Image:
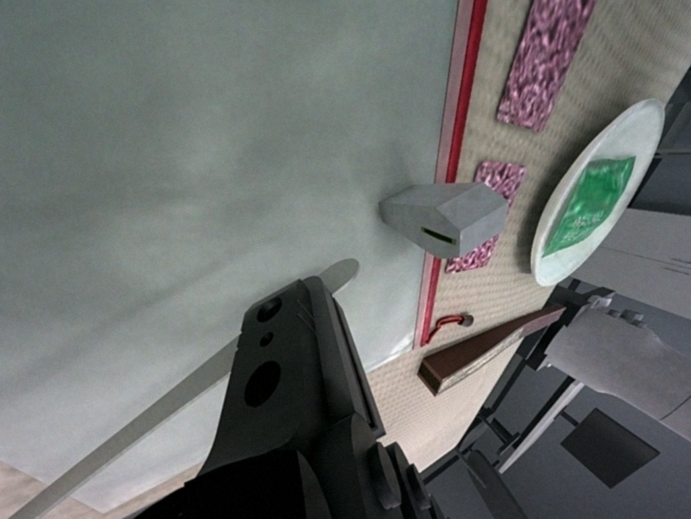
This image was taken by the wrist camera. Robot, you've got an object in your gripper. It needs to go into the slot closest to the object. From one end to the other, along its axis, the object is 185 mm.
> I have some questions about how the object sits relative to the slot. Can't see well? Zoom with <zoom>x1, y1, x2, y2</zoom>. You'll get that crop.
<zoom>270, 110, 470, 310</zoom>
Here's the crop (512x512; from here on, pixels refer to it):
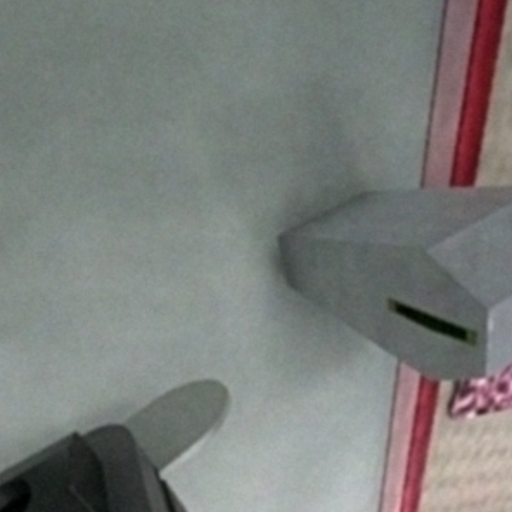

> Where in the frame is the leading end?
[224, 387]

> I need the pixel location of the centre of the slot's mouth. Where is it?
[428, 321]

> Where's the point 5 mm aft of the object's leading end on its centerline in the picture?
[195, 409]

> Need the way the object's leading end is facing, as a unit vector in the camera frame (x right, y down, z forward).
[0.79, -0.59, 0.17]

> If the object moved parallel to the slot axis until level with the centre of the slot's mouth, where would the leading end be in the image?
[425, 274]

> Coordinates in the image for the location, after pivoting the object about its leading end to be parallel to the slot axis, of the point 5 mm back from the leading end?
[192, 405]

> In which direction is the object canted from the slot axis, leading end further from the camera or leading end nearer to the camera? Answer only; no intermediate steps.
Nearer

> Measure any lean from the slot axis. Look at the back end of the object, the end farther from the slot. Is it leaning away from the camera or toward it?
Away

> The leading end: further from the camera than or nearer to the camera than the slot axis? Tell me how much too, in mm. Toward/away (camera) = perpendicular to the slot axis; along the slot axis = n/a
5.2 mm nearer

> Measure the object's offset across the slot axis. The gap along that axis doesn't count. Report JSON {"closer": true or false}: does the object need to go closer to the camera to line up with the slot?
{"closer": false}

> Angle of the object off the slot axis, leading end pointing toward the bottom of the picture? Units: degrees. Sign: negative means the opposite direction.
-7.7

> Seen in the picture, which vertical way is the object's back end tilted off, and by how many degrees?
Down, 7.7°

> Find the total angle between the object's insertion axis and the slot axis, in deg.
8.3
